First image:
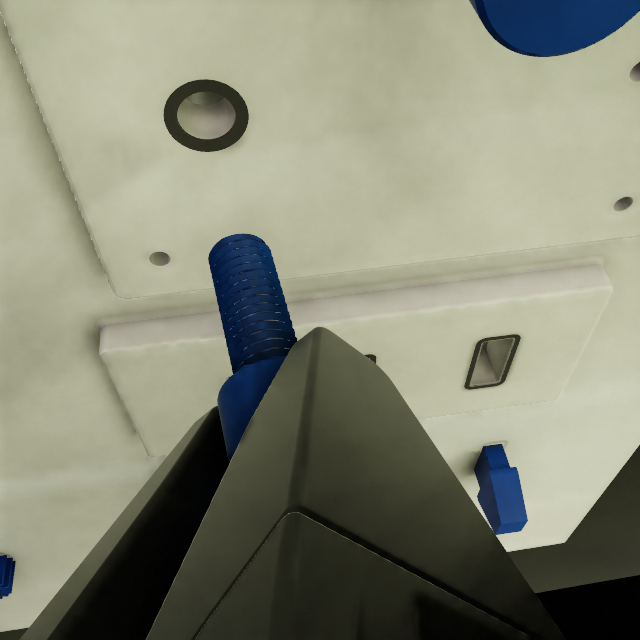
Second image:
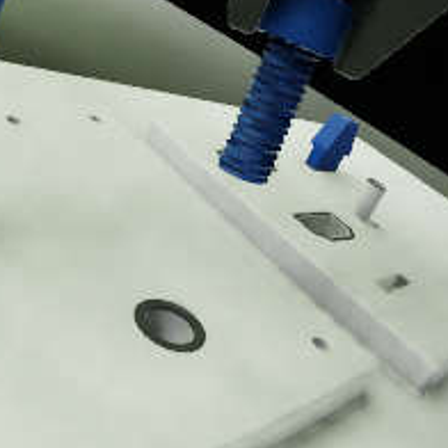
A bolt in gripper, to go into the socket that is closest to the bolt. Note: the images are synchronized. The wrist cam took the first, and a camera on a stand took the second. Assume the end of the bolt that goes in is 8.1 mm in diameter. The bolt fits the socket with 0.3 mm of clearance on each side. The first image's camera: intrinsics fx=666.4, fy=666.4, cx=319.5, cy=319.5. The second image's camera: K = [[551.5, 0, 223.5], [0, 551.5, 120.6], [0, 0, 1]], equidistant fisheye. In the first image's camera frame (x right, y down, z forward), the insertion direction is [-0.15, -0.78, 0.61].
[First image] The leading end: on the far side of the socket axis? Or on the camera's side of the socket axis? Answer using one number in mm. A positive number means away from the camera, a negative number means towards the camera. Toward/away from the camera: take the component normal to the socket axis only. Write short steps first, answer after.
The first image: leading end at (239,255), socket at (206,117)
The second image: leading end at (241,172), socket at (170,324)
Let g be the gap along the axis, d the offset away from the first image's camera, and s the offset to the right in the first image
s ≈ 2.9 mm
In the first image it looks 17.1 mm out along the axis: 0.56 g + 0.83 d - 0.02 s = 17.1
In the second image it looks 24.5 mm out along the axis: 0.81 g + 0.46 d + 0.37 s = 24.5
Solving: g = 27.9 mm, d = 1.9 mm
Final answer: 1.9

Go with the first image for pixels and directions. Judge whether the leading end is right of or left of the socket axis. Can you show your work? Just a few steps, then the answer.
Leading end at (239,255), socket at (206,117)
Gap along the axis ≈ 28.0 mm
Pushed straight in, it lands at (226,125)
Its miss has a component of 18.9 px right
Scale that way ≈ 6.58 px/mm
Offset = 18.9 / 6.58 = 2.9 mm
Final answer: Right

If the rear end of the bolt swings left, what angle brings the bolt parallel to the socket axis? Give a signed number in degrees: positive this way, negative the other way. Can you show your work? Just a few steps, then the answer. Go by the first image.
Leading end at (239,255)
10 mm back along its center line: (254,315)
If it were straight, that would be at (245,315)
The difference has a component of 9.3 px right
At about 8.38 px/mm, that's 9.3 / 8.38 = 1.1 mm
Its rear end leans asin(1.1 / 10) = 6° that way, so its leading end points left
Final answer: 6

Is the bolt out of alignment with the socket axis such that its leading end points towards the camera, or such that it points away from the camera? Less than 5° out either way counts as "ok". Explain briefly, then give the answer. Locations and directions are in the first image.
Leading end at (239,255)
10 mm back along its center line: (254,315)
If it were straight, that would be at (245,315)
The difference has a component of 1.4 px away from the camera
At about 5.26 px/mm, that's 1.4 / 5.26 = 0.3 mm
Its rear end leans asin(0.3 / 10) = 2° that way, so its leading end points towards the camera
Final answer: ok
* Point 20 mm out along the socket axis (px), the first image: (213,205)
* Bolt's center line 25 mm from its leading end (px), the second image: (307,15)
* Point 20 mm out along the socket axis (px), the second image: (222,228)
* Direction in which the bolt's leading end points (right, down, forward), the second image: [-0.38, 0.91, 0.16]
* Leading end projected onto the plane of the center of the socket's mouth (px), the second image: (169,312)

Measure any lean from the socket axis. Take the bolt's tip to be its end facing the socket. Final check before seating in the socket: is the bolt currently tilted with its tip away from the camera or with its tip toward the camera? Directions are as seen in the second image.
It is tilted with its tip 5° toward the camera.

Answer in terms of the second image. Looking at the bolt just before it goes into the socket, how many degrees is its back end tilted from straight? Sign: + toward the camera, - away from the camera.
-5°
